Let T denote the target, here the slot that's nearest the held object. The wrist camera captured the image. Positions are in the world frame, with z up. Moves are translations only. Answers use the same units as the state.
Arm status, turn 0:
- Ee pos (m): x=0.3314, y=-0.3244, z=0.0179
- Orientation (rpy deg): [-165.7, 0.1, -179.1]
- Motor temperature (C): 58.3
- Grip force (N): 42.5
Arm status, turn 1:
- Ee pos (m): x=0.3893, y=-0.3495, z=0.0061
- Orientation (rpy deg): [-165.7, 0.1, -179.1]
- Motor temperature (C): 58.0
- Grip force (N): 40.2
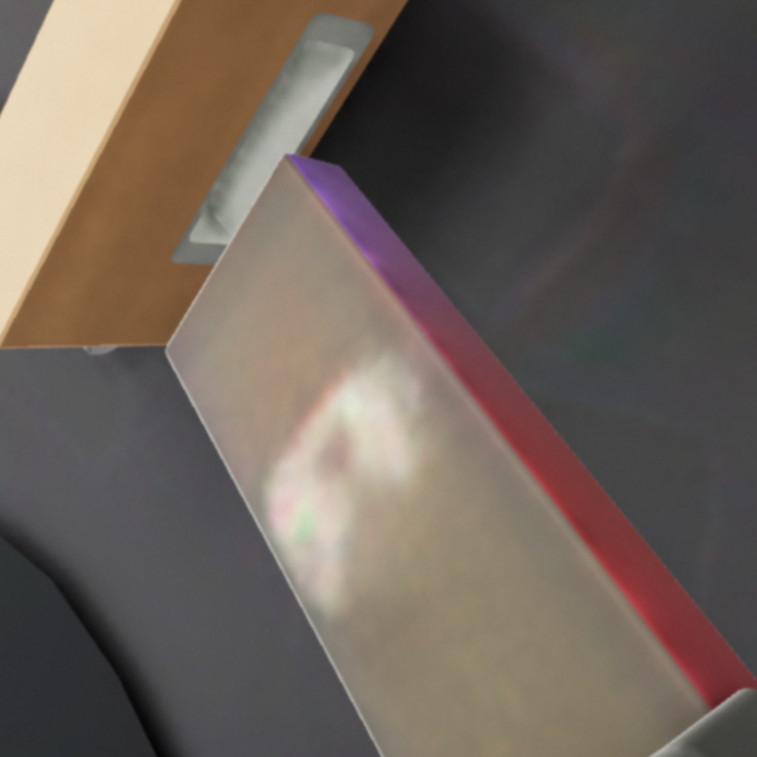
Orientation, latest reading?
[-165.7, 0.1, -179.1]
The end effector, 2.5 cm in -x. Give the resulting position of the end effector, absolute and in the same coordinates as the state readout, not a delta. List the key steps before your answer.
Now at x=0.3893, y=-0.3495, z=0.0061
Move by x=-0.0250, y=0.0000, z=0.0000
x: 0.3893 - 0.0250 = 0.3643
y: -0.3495 + 0.0000 = -0.3495
z: 0.0061 + 0.0000 = 0.0061
Final answer: x=0.3643, y=-0.3495, z=0.0061
